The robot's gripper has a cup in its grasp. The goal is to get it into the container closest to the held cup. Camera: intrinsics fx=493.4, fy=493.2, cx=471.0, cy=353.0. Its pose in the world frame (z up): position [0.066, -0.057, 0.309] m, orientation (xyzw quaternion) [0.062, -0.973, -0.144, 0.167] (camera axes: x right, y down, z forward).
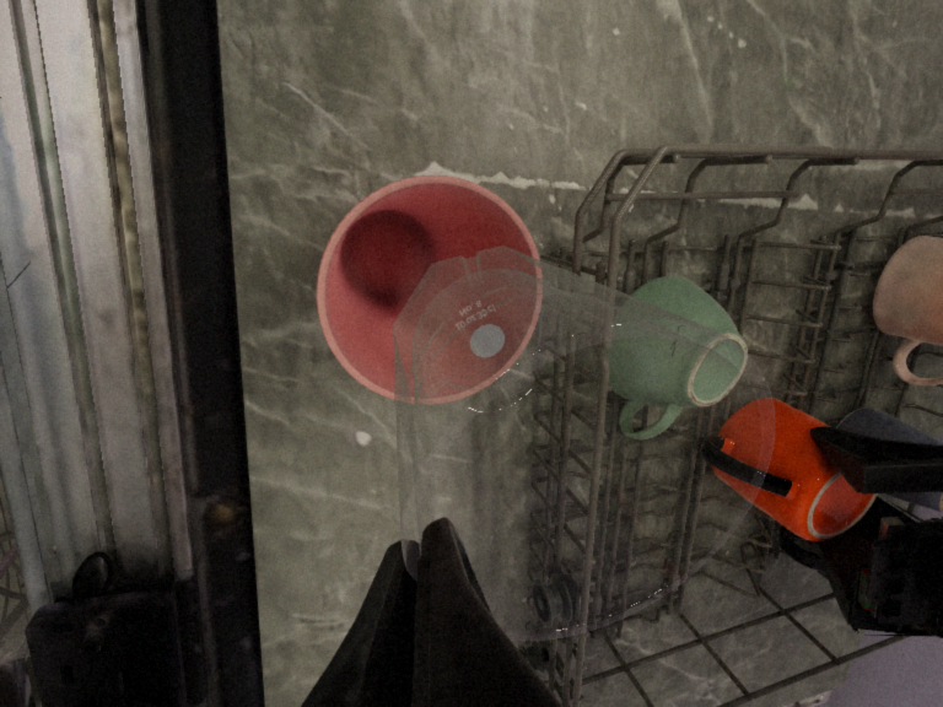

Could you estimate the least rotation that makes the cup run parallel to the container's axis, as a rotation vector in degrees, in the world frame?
[8, -1, 0]
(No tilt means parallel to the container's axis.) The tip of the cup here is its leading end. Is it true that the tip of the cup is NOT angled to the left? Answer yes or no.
yes
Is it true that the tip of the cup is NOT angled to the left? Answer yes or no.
yes
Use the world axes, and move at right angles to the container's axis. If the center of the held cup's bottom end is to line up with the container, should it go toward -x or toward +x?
+x
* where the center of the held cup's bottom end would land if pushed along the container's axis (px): (469, 323)
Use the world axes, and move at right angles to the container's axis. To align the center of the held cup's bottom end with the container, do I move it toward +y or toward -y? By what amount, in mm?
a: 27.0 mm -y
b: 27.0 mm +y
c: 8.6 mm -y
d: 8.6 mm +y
c
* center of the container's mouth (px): (437, 298)
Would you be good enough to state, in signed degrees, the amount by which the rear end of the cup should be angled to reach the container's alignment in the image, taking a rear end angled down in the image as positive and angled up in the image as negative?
-8°
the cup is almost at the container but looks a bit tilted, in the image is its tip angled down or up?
its tip is angled up.
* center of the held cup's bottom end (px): (482, 334)
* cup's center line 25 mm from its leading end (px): (504, 365)
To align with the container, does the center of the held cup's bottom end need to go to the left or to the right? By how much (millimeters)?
left, 12.6 mm
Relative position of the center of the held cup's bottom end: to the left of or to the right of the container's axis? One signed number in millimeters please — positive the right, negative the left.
+12.6
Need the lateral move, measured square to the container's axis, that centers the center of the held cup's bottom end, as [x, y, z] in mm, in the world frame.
[14.4, -8.6, 0.0]
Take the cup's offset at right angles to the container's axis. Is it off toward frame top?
No
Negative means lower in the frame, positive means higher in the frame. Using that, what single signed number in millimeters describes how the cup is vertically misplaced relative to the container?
-11.0 mm
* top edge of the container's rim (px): (435, 183)
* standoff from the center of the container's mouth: 15.3 mm
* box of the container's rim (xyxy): [324, 184, 536, 398]
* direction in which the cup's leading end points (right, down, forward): [-0.26, -0.43, 0.86]
